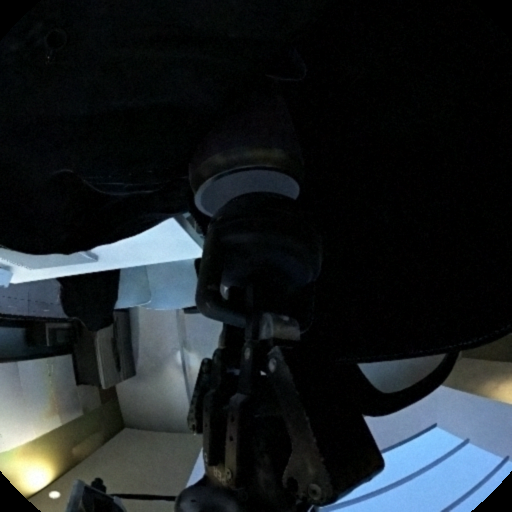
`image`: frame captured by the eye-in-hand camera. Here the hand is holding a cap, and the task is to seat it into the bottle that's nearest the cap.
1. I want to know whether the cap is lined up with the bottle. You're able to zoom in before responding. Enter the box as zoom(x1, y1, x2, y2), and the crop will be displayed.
zoom(90, 80, 330, 320)
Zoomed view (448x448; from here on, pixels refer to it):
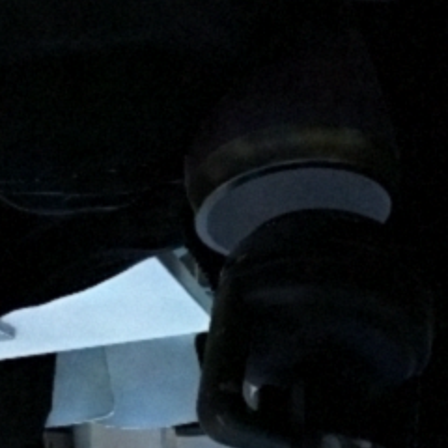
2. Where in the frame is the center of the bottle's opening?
(299, 221)
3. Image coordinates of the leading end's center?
(327, 279)
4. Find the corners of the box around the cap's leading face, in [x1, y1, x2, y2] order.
[236, 208, 420, 330]
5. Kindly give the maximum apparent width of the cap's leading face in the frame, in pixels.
184
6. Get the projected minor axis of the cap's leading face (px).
121
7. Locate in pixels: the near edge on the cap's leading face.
(327, 208)
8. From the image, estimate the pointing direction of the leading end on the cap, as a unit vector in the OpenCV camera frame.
[0.10, -0.83, 0.55]
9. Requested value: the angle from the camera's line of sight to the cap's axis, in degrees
50
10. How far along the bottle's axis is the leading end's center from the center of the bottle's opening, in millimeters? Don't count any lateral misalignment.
21.9 mm
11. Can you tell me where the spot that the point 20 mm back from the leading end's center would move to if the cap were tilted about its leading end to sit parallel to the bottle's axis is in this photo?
(334, 330)
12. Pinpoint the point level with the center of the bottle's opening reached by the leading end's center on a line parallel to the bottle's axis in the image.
(319, 227)
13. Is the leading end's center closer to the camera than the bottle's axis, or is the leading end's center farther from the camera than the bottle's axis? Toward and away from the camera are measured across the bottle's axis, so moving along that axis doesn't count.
farther
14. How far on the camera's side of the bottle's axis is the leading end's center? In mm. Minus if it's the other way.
-7.5
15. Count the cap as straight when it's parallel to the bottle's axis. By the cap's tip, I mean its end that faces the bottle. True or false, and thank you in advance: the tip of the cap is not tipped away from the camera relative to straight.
False
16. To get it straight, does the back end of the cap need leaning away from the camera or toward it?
Away from the camera
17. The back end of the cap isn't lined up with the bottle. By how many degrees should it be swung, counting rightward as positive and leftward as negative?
+11°
